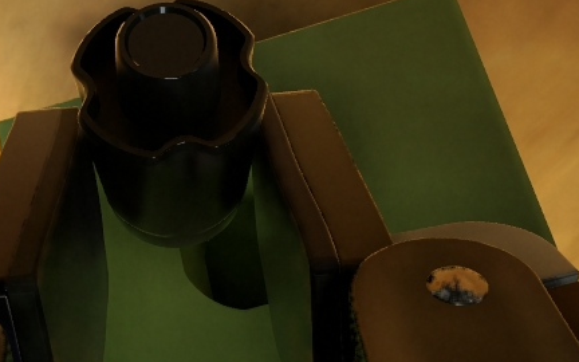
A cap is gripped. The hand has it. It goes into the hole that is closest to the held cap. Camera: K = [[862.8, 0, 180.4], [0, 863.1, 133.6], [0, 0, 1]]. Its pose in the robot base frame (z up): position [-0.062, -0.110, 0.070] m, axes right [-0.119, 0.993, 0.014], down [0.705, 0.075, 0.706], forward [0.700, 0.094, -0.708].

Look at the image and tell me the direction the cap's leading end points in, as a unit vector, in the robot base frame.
[0.96, 0.14, -0.25]
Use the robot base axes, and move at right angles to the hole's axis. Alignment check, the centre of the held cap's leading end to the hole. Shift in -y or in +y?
+y
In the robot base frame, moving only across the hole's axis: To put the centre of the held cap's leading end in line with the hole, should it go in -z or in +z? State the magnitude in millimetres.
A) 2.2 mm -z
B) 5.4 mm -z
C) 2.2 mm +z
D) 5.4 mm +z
C
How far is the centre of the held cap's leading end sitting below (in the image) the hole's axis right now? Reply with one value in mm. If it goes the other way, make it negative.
-1.6
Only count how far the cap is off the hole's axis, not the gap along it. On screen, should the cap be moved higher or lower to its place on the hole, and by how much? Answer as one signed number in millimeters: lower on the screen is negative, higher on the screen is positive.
-1.6 mm
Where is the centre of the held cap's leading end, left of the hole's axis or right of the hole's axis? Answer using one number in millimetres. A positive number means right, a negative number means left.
-6.6
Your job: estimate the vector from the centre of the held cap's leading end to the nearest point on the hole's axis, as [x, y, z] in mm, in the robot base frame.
[-1.7, 6.2, 2.2]
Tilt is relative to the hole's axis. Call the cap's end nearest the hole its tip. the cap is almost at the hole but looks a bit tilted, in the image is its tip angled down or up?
its tip is angled down.
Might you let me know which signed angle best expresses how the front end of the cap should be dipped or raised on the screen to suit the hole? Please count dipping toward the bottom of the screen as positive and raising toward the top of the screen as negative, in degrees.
-7.7°
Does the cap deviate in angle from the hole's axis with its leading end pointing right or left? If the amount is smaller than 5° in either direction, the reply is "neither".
left
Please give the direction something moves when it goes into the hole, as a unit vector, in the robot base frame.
[0.86, 0.36, -0.36]
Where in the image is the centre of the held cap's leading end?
(175, 187)
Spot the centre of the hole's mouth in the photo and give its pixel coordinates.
(252, 228)
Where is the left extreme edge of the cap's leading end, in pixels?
(108, 186)
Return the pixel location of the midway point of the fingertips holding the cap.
(178, 185)
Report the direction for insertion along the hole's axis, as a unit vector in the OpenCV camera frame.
[0.25, 0.38, 0.89]
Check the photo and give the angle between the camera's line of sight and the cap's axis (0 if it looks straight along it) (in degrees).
27.2
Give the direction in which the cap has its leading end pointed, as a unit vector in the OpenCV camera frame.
[0.03, 0.51, 0.86]
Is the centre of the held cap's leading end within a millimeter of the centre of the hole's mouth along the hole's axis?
no
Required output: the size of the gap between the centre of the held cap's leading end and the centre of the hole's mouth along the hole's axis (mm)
13.4
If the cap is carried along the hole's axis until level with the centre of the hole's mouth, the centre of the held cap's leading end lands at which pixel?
(202, 220)
